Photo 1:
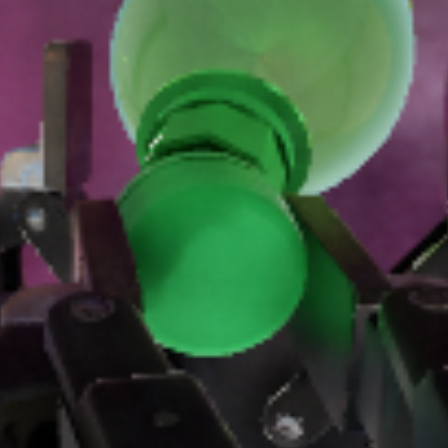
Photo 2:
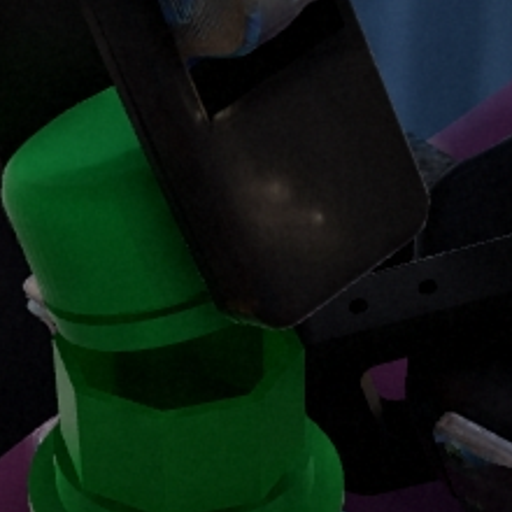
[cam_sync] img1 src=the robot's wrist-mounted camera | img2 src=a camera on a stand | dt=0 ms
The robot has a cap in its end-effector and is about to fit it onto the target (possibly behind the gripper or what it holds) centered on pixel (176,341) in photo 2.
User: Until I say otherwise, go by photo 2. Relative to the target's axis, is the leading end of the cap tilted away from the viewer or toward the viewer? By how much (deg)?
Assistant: 10 deg toward

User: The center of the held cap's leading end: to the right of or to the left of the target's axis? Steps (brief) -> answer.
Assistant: Leading end at (196, 268), target at (176, 341)
Gap along the axis ≈ 7.2 mm
Pushed straight on, it lands at (198, 327)
Its miss has a component of 22.9 px to the right
Scale that way ≈ 10.28 px/mm
Offset = 22.9 / 10.28 = 2.2 mm
So: Right

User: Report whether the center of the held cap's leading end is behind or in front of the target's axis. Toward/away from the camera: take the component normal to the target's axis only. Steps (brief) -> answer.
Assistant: Photo 2: leading end at (196, 268), target at (176, 341)
Photo 1: leading end at (196, 233), target at (203, 196)
Let g be the gap along the axis, d the offset away from photo 2's camera, and s the offset to the right in photo 2
s ≈ 2.2 mm
In photo 2 it looks 7.1 mm out along the axis: 0.79 g + 0.61 d = 7.1
In photo 1 it looks 1.2 mm across the axis (right is positive): 0.92 d - 0.4 s = 1.2
Solving: g = 7.2 mm, d = 2.3 mm
So: Behind

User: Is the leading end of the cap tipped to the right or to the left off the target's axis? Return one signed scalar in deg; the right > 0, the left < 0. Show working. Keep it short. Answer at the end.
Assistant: Leading end at (196, 268)
10 mm back along its center line: (159, 179)
If it were straight, that would be at (192, 182)
The difference has a component of 33.1 px to the left
At about 10.65 px/mm, that's 33.1 / 10.65 = 3.1 mm
Its rear end leans asin(3.1 / 10) = 18° that way, so its leading end points to the right
So: 18
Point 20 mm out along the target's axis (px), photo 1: (179, 257)
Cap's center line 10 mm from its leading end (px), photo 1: (207, 259)
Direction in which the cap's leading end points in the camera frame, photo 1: [0.03, -0.31, 0.95]
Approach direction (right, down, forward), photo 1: [0.36, -0.42, 0.83]
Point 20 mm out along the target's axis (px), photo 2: (168, 171)
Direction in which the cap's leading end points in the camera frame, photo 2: [0.41, 0.86, 0.31]
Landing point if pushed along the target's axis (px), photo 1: (204, 212)
